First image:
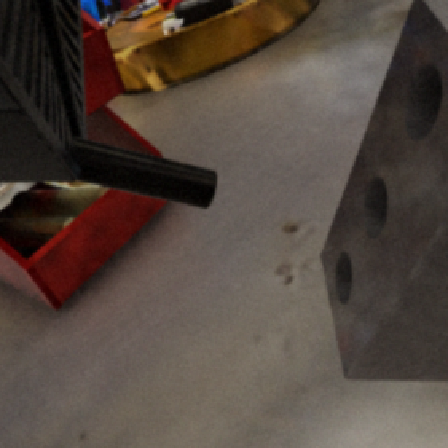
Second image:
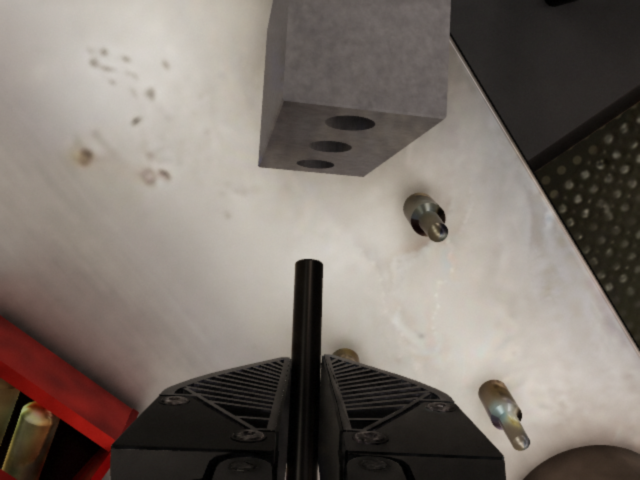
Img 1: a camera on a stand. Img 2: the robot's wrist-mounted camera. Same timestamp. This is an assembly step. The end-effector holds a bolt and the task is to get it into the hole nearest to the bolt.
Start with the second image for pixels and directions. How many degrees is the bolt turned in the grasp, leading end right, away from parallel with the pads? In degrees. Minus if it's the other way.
0

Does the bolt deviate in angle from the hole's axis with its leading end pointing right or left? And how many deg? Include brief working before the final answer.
Leading end at (309, 262)
50 mm back along its center line: (302, 446)
If it were straight, that would be at (298, 440)
The difference has a component of 4.8 px right
At about 3.69 px/mm, that's 4.8 / 3.69 = 1.3 mm
Its rear end leans asin(1.3 / 50) = 1° that way, so its leading end points left
Answer: Left, 1 degree

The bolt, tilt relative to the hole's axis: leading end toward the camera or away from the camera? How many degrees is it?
Away, 13 degrees

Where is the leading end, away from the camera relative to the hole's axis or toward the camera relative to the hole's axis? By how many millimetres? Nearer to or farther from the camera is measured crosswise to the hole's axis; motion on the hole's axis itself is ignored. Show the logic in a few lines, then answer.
The second image: leading end at (309, 262), hole at (330, 146)
The first image: leading end at (212, 190), hole at (375, 207)
Let g be the gap along the axis, d the offset away from the second image's camera, and s the offset to the right in the second image
s ≈ -4.2 mm
In the second image it looks 33.2 mm out along the axis: 0.97 g + 0.25 d = 33.2
In the first image it looks -2.1 mm across the axis (down is positive): 0.83 d + 0.56 s = -2.1
Solving: g = 34.1 mm, d = 0.3 mm
Answer: Away, 0.3 mm
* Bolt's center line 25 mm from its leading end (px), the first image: (91, 162)
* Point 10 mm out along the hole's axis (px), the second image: (328, 180)
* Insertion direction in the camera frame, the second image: [0.06, -0.99, 0.09]
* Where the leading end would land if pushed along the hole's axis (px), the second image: (315, 146)
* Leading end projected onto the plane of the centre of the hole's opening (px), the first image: (369, 197)
